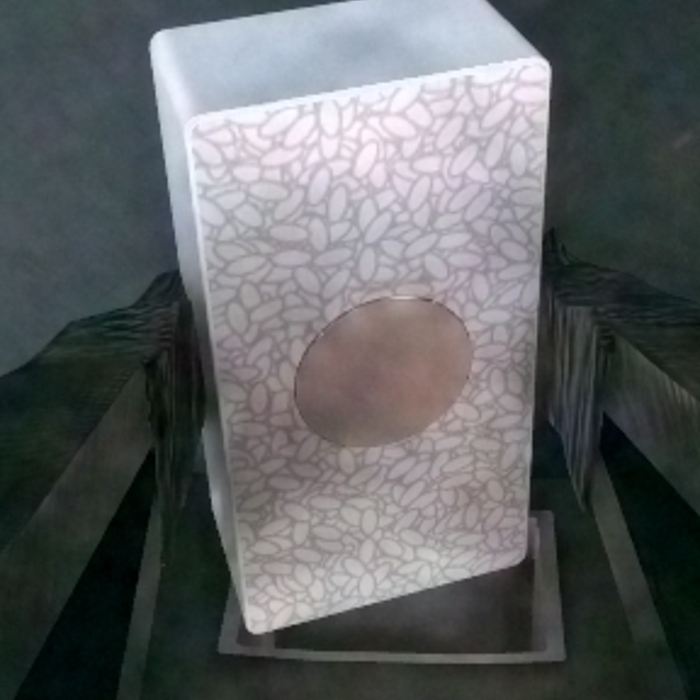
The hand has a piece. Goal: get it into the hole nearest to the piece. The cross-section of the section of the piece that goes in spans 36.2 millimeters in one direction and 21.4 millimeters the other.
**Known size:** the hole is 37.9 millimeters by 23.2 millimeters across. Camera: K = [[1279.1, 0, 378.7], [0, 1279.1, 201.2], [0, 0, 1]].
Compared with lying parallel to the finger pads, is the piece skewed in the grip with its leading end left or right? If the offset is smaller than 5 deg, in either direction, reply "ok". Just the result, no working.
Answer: ok
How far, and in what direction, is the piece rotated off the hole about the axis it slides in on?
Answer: 21 degrees counterclockwise
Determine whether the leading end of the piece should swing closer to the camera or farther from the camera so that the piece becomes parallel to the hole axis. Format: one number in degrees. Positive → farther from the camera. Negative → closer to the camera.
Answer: -1
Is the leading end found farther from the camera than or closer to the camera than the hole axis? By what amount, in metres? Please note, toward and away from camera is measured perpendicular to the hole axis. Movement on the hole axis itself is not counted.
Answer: Farther, 0.003 m
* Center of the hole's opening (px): x=394, y=579
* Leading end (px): x=366, y=540
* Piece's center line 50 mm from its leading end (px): x=349, y=213
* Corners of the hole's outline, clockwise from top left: x=260, y=512, x=537, y=517, x=547, y=656, x=234, y=649
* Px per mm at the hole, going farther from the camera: 5.9
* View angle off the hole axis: 43 deg
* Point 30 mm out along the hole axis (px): x=387, y=398
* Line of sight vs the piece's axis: 43 deg
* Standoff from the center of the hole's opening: 0.004 m
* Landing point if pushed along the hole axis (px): x=367, y=565
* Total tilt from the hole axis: 1 deg
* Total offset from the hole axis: 0.004 m
